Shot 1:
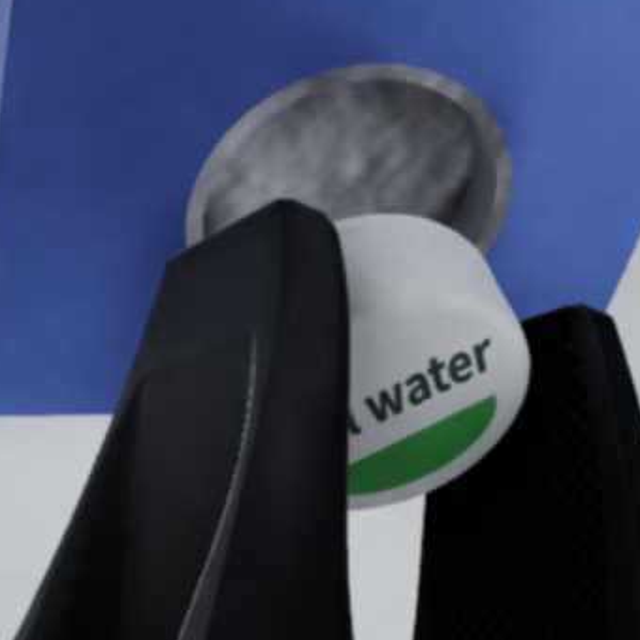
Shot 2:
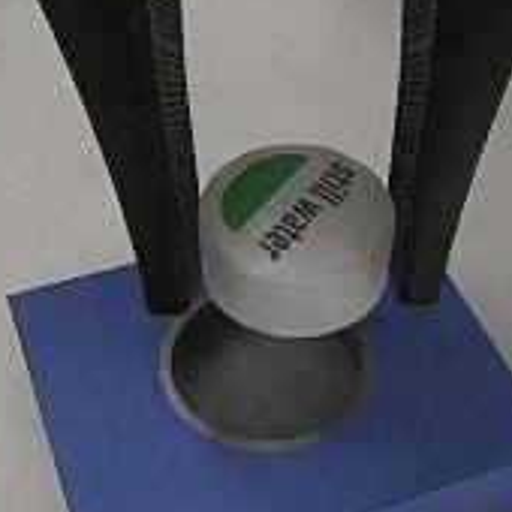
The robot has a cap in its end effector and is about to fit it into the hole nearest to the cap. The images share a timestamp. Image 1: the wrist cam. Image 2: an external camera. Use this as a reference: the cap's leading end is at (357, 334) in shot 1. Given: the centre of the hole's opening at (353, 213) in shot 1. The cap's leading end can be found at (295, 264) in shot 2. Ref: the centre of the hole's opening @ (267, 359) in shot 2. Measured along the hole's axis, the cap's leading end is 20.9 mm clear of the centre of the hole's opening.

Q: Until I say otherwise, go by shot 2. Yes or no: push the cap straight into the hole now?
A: No. Shift the cap 4.6 mm left and 3.4 mm toward the camera. Then slide it straight in.
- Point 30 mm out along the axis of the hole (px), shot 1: (435, 381)
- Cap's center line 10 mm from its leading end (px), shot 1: (385, 398)
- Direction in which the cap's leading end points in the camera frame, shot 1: [-0.29, -0.65, 0.70]
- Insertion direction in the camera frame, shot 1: [-0.29, -0.65, 0.70]
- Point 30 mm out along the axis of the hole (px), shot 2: (267, 236)
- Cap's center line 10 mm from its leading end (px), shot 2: (296, 217)
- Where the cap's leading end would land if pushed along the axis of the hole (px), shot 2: (291, 345)
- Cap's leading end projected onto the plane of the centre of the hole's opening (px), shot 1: (307, 221)
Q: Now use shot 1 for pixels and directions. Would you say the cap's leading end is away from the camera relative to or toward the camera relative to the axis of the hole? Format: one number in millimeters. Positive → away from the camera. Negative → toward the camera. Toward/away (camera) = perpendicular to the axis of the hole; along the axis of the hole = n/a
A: -1.9
